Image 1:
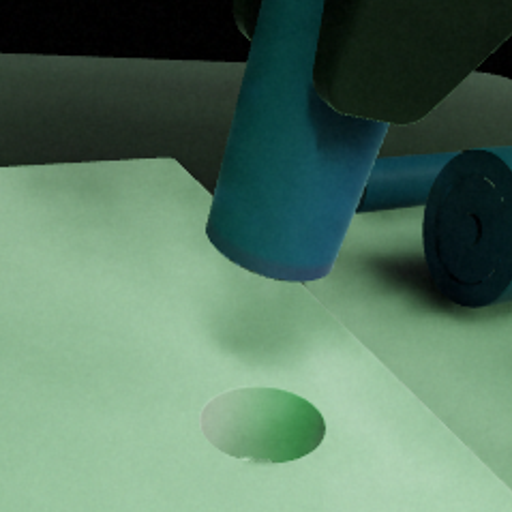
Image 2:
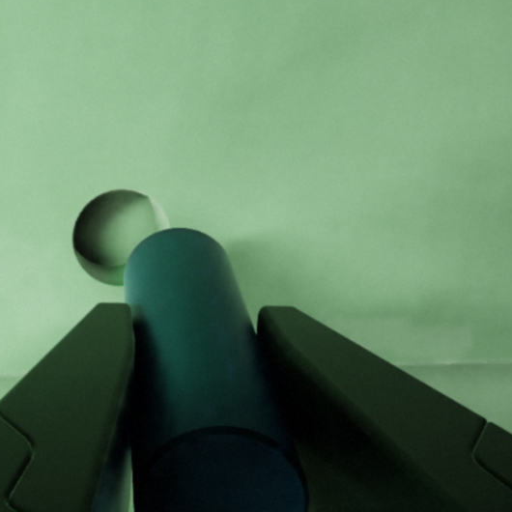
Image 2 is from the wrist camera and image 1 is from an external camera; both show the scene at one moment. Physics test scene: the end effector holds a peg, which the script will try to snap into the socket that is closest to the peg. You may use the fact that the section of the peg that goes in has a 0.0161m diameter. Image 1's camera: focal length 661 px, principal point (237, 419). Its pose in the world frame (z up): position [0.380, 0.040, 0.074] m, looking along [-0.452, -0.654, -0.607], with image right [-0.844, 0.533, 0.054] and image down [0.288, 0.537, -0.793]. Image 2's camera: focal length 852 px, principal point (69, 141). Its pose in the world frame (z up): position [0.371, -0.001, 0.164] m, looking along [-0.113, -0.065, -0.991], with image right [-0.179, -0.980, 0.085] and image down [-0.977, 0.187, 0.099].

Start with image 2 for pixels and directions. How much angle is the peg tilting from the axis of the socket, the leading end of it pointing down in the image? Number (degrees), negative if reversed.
-10
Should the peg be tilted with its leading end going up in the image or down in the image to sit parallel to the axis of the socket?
down
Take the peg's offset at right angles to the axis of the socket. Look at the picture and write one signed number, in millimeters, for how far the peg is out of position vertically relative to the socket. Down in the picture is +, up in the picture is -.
+1.2 mm
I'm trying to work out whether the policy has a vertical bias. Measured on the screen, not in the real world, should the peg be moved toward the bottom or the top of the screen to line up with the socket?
Top
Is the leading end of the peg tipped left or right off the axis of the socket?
right
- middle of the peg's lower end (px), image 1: (269, 248)
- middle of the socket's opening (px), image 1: (262, 421)
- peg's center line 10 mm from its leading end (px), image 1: (295, 168)
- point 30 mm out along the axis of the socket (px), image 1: (284, 201)
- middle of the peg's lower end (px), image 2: (178, 277)
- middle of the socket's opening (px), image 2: (121, 238)
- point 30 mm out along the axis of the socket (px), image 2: (153, 284)
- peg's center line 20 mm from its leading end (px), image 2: (191, 346)
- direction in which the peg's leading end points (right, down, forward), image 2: [0.04, -0.28, 0.96]
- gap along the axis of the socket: 22.4 mm
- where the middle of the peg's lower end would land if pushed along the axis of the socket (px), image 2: (150, 244)
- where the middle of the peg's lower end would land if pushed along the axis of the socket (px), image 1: (255, 398)
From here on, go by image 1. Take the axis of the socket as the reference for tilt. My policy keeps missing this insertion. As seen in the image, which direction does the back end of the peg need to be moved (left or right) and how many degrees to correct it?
Left, 12 degrees
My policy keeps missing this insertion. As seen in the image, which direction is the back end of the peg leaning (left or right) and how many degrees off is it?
Right, 12 degrees
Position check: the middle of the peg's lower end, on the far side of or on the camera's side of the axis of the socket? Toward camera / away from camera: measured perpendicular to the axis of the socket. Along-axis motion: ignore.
far side
